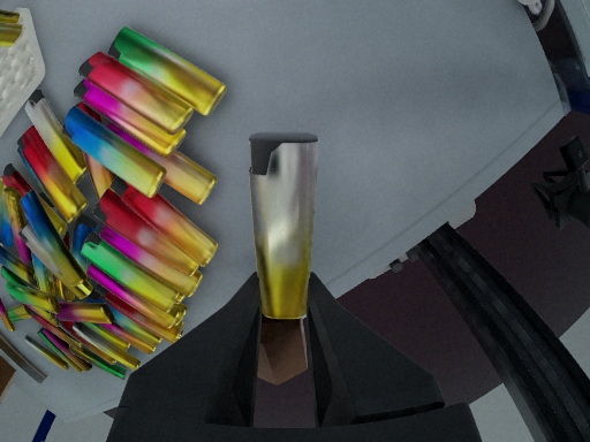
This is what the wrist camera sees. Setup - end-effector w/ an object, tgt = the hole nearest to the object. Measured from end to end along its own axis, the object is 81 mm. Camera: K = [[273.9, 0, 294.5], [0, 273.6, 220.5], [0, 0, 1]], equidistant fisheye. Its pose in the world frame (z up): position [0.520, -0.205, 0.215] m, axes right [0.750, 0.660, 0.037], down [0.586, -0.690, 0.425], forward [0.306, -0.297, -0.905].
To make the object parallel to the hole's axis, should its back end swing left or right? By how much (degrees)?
left, 6 degrees

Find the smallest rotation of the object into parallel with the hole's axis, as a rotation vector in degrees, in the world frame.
[-6, -7, 7]

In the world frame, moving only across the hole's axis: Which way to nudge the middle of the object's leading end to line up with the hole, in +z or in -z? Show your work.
Move right ≈ -8.7 mm, along [0.66, 0.73, -0.17]
Move away from the camera ≈ 4.8 mm, along [-0.12, -0.13, -0.98]
z: -8.7 × -0.17 + 4.8 × -0.98 = -3.2 mm
So: -z

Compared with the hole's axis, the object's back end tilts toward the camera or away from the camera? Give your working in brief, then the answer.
If it were straight, the object would be seen about 46° from end-on
It's seen about 37° from end-on
Its back end leans 46 - 37 = 9° toward the camera, so its leading end points away from the camera
So: toward

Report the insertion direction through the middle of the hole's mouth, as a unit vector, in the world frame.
[0.74, -0.67, 0.00]

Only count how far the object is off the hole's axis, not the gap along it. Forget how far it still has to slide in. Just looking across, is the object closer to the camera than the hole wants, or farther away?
closer

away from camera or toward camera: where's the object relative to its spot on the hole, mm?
toward camera, 4.8 mm
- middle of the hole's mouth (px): [266, 314]
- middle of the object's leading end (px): [284, 311]
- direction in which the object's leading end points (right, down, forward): [-0.02, 0.83, 0.56]
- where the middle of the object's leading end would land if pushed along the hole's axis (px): [285, 317]
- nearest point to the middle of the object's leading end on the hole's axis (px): [264, 309]
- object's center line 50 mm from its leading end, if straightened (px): [265, 213]
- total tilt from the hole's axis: 12 degrees
